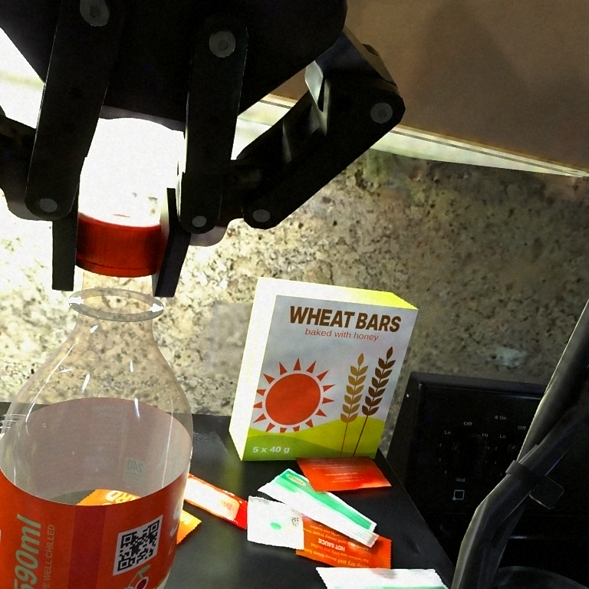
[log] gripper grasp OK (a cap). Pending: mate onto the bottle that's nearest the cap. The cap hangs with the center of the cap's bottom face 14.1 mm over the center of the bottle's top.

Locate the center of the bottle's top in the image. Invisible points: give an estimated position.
[117, 301]
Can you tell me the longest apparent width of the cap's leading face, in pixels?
88 px
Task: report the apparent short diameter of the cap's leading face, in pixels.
26 px
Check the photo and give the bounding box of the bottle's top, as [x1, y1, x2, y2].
[68, 286, 164, 317]
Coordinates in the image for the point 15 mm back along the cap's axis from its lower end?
[120, 222]
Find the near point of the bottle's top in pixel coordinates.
[116, 317]
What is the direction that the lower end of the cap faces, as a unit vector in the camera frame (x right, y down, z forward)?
[-0.22, 0.92, 0.31]
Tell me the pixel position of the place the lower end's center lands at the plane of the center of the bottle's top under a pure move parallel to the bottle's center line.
[112, 300]
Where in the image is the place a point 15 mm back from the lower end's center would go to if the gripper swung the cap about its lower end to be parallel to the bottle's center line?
[120, 222]
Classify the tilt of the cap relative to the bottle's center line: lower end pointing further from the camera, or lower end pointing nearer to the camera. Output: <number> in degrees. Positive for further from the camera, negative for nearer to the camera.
+3
